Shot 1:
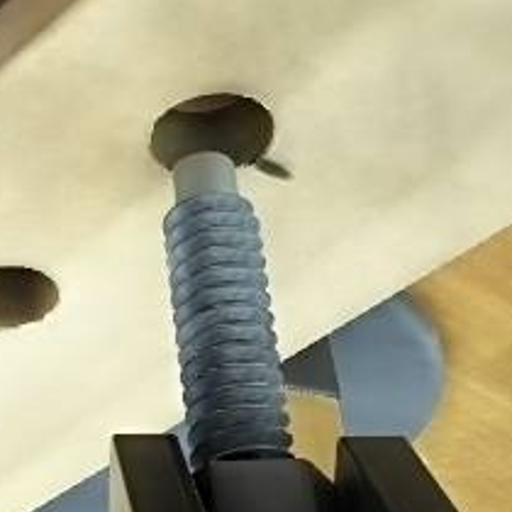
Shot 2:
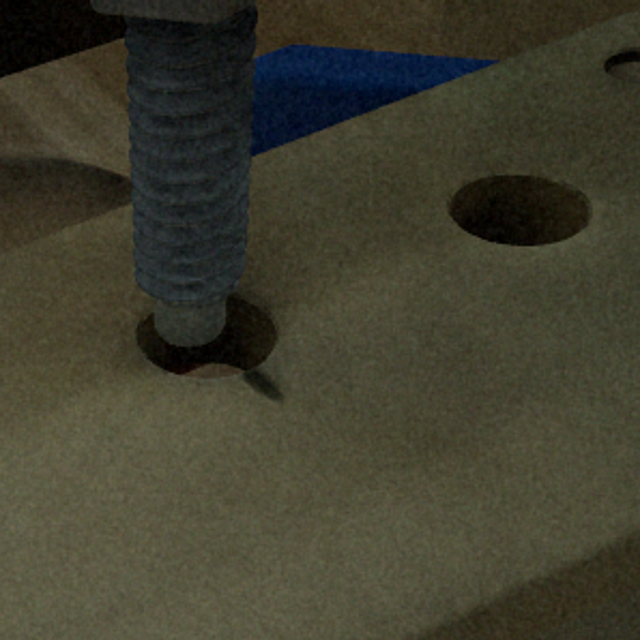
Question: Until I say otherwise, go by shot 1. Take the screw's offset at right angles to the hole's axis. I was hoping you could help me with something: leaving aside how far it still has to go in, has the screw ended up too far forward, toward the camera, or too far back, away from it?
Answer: back
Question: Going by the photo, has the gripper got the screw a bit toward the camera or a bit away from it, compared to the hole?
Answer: A bit away from the camera, 2.1 mm.
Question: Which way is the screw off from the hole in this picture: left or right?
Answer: left
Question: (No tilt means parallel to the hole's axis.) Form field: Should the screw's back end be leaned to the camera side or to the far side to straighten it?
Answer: The back end should be leaned 6° to the camera side.
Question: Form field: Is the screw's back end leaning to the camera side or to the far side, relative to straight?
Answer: The back end leans 6° to the far side.
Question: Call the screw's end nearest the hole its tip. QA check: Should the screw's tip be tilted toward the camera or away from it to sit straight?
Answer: The tip should be tilted 6° away from the camera.
